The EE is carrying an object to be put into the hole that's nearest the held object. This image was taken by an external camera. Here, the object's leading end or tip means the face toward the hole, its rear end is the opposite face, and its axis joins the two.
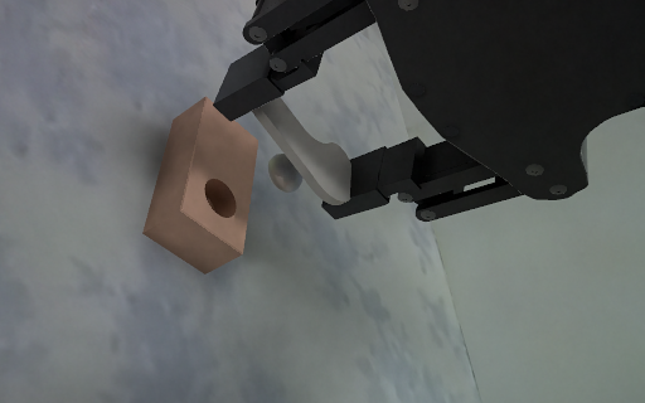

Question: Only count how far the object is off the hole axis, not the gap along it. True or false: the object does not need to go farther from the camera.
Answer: False

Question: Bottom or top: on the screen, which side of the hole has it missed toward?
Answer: bottom
